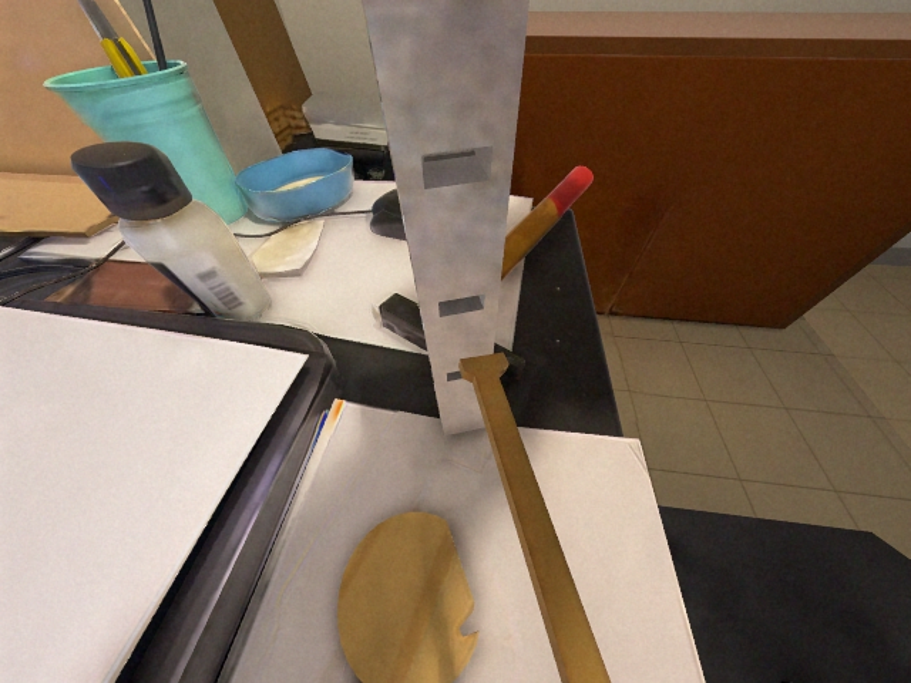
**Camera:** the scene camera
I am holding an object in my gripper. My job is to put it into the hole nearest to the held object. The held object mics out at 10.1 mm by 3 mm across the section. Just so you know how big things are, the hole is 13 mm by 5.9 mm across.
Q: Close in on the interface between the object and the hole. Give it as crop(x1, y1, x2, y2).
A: crop(300, 250, 620, 570)
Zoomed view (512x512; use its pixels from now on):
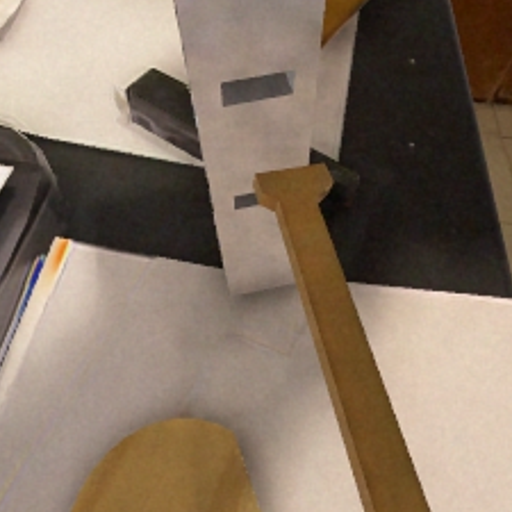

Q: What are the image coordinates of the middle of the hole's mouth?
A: x=258, y=88

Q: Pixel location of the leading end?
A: x=288, y=174

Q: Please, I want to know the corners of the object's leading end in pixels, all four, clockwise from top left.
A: x=254, y=172, x=324, y=162, x=320, y=175, x=252, y=185

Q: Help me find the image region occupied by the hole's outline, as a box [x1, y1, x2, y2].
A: [219, 69, 295, 107]

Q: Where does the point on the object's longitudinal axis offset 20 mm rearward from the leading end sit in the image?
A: x=337, y=316

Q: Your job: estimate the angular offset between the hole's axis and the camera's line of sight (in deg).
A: 46

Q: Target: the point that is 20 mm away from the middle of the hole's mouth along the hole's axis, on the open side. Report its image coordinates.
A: x=288, y=183

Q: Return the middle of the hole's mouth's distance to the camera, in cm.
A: 8.3 cm

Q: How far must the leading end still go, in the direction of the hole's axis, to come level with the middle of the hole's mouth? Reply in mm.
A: 21 mm

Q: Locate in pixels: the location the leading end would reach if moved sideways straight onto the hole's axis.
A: x=290, y=191

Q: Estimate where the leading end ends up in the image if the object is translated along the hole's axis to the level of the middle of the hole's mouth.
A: x=255, y=70

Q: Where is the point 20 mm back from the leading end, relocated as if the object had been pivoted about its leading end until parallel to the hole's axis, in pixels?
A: x=334, y=317

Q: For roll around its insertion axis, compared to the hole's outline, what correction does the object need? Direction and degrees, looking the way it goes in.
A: Counterclockwise 6°

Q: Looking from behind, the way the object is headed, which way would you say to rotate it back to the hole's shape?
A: Counterclockwise.

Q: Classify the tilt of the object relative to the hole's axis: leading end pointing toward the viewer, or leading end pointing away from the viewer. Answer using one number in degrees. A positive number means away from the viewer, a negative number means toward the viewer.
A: 0

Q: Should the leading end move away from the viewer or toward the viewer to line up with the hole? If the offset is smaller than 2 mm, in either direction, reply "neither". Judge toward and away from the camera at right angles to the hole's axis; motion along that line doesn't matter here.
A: away
